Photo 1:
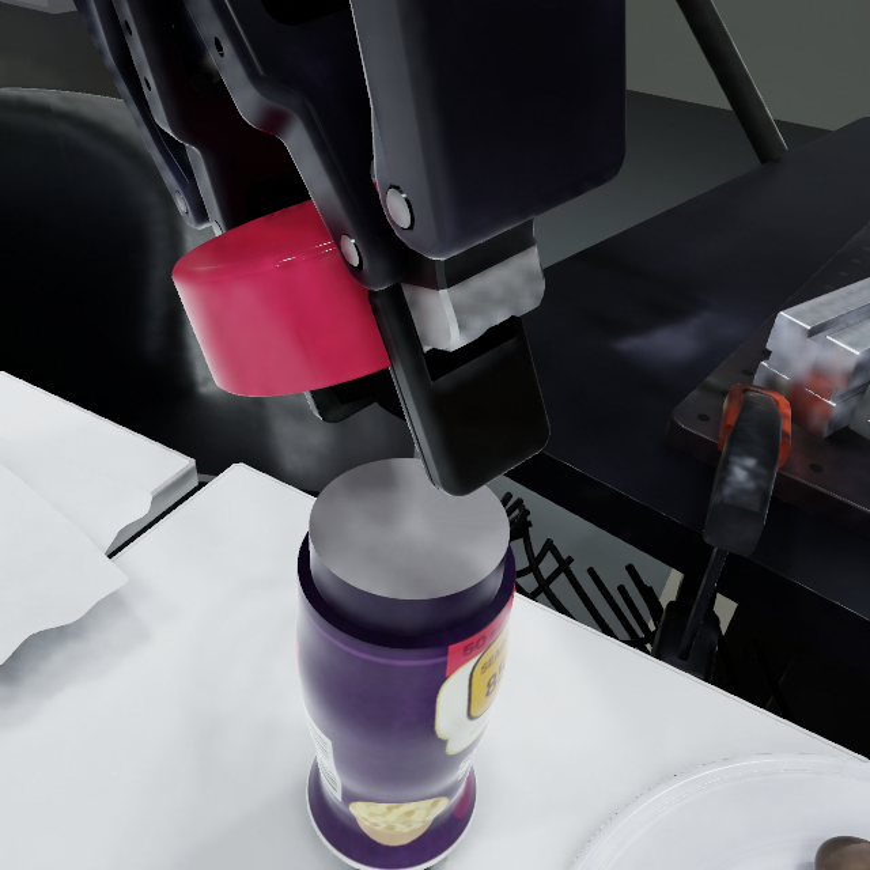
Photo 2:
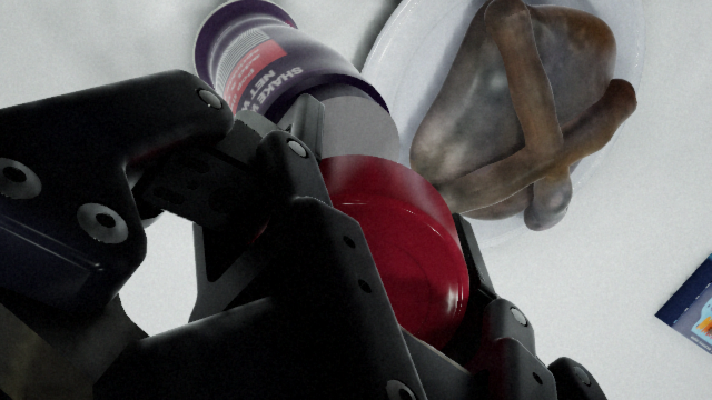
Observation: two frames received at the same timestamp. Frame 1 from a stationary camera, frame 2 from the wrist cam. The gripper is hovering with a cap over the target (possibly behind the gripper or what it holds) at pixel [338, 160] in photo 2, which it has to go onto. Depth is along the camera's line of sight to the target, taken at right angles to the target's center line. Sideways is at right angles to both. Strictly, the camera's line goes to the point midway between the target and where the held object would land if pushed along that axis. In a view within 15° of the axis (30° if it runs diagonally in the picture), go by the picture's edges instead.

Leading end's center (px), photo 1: [350, 331]
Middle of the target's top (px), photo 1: [410, 521]
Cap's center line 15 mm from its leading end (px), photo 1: [322, 250]
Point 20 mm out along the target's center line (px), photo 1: [414, 447]
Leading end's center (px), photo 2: [353, 249]
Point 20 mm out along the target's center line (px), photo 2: [365, 192]
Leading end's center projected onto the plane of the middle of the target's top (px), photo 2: [297, 169]
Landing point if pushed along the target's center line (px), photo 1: [349, 507]
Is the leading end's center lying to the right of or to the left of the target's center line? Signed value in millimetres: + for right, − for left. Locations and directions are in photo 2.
-11.6
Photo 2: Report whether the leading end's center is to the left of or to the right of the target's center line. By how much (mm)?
11.6 mm left
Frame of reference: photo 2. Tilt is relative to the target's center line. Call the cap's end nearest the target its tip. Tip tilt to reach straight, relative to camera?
16° toward the camera.
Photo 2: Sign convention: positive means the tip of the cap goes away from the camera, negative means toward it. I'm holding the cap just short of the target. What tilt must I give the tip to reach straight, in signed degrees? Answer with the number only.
-16
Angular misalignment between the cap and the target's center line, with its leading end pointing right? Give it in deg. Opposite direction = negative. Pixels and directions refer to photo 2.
16
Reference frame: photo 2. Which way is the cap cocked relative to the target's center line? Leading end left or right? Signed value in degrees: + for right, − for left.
16
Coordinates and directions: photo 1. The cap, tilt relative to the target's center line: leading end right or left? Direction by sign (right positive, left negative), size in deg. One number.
19
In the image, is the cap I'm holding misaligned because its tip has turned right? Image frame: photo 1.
Yes
